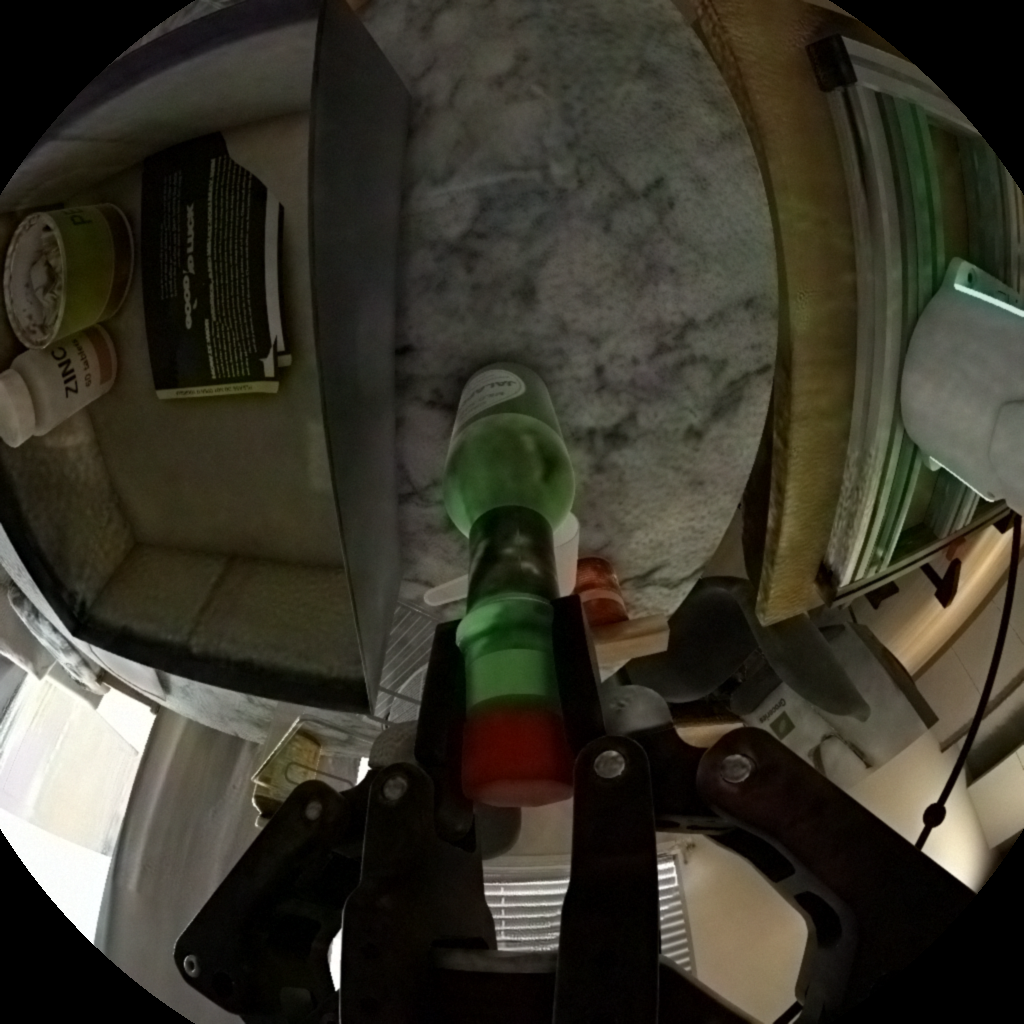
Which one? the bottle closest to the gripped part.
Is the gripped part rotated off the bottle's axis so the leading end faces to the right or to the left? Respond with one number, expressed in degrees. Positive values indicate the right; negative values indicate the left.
1

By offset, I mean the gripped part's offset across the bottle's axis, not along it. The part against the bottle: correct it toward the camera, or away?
toward the camera

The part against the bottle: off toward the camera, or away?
away

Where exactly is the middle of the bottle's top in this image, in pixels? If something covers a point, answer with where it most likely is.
(518, 718)

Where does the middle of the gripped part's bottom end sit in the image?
(519, 735)

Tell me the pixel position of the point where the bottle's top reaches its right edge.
(571, 714)

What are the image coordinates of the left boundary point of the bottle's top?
(465, 719)

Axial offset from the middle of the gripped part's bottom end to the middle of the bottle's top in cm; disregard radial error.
0.32 cm

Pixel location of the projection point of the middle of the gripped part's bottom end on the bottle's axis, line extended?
(518, 731)

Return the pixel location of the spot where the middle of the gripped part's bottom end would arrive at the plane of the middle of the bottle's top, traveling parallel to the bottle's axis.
(519, 721)
